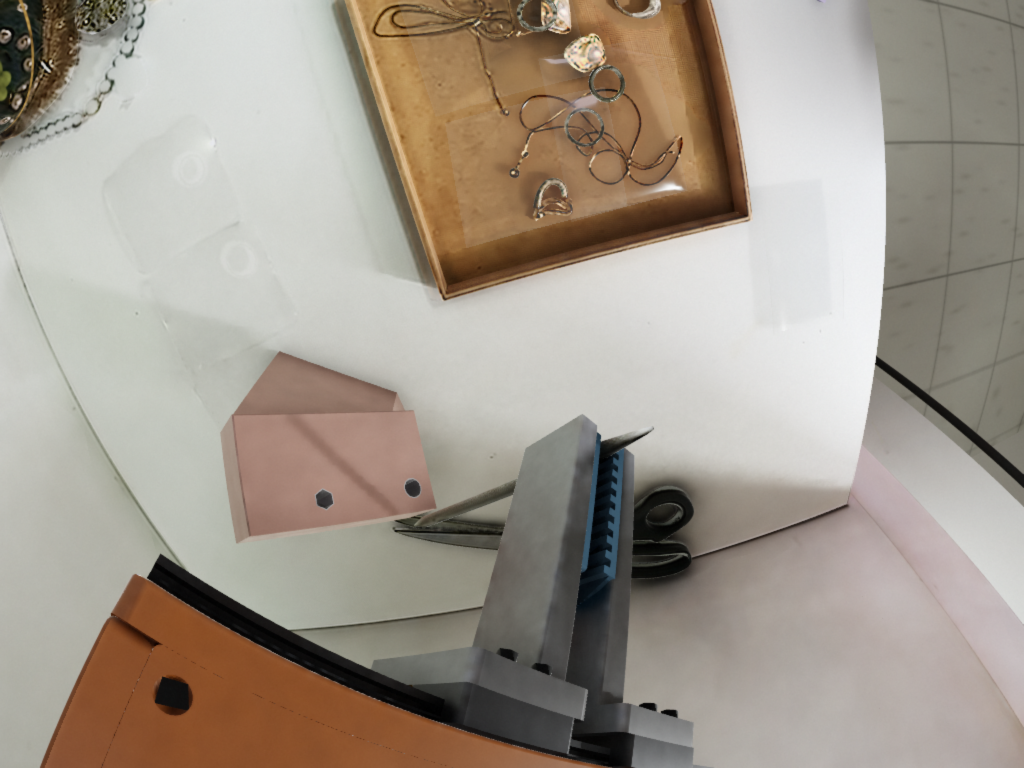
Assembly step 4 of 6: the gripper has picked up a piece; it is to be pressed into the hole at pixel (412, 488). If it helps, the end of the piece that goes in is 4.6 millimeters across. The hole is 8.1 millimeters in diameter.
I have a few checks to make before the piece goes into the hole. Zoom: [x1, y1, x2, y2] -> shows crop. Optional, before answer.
[340, 440, 500, 600]
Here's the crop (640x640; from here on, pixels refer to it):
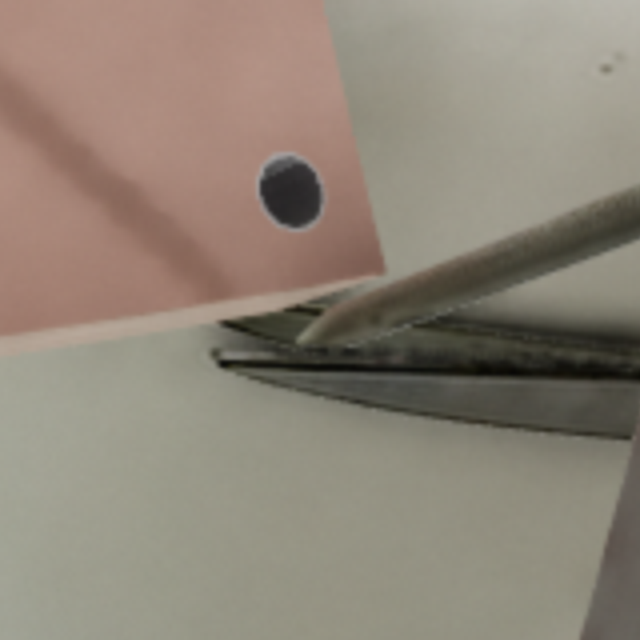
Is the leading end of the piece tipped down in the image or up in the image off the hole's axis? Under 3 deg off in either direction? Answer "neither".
neither
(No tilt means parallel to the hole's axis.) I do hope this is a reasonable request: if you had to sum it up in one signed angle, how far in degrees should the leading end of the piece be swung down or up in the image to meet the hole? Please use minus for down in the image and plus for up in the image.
+2°
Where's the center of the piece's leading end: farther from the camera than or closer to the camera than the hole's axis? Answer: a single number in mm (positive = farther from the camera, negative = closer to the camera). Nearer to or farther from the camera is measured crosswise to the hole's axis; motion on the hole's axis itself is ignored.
-7.5
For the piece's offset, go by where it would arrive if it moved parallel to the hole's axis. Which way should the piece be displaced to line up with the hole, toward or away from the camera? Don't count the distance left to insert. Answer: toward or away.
away
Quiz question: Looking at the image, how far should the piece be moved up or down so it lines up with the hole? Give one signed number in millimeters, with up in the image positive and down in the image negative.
+15.4 mm
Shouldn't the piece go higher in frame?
Yes
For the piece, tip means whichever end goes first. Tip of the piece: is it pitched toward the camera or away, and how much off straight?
Away, 3°
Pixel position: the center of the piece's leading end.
(300,342)
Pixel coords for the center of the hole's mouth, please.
(291,192)
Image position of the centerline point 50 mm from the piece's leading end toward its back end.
(572,236)
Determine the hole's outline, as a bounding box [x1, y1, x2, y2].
[260, 156, 322, 228]
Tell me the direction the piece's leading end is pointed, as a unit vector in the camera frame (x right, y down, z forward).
[-0.61, 0.40, 0.68]
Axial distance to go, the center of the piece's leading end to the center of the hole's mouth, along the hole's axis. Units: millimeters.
2.5 mm
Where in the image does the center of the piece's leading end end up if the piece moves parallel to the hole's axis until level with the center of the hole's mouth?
(288,345)
